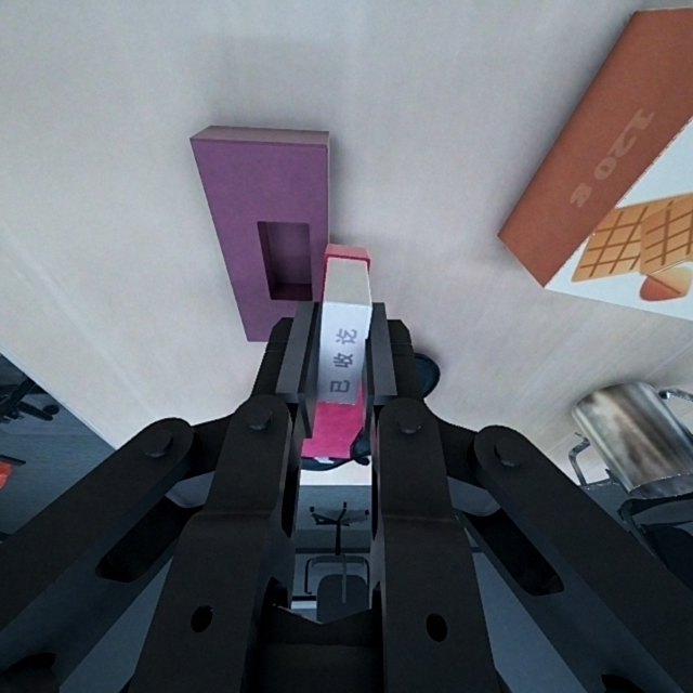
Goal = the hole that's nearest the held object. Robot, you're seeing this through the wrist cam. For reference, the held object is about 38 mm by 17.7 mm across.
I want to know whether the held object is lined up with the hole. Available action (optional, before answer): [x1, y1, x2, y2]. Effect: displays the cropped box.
[140, 200, 460, 520]
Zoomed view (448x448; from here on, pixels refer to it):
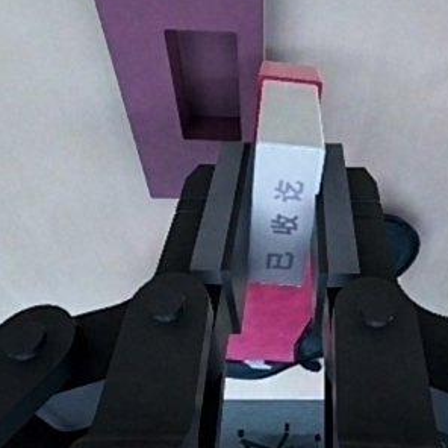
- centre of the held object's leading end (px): [284, 121]
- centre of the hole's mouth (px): [207, 91]
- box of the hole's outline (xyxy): [163, 29, 242, 141]
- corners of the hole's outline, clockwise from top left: [163, 29], [236, 31], [242, 141], [182, 139]
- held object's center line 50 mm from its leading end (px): [282, 188]
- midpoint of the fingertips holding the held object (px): [281, 192]
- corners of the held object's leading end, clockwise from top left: [262, 60], [318, 66], [302, 174], [254, 169]
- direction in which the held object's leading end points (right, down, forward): [0.00, -0.49, 0.87]
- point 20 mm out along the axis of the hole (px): [199, 123]
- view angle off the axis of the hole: 32 degrees
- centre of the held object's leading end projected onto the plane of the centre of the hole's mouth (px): [283, 96]
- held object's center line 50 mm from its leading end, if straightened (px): [285, 235]
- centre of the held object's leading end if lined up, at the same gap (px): [201, 116]

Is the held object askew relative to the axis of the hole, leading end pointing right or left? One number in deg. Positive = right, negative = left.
3

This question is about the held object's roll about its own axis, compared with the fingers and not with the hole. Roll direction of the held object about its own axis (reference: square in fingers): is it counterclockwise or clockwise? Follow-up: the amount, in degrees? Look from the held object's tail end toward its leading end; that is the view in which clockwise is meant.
clockwise, 6 degrees

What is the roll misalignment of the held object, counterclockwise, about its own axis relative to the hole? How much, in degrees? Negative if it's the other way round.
-4

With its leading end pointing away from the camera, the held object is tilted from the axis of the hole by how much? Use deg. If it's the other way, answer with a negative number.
16

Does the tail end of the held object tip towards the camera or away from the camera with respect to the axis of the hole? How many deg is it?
towards, 16 degrees
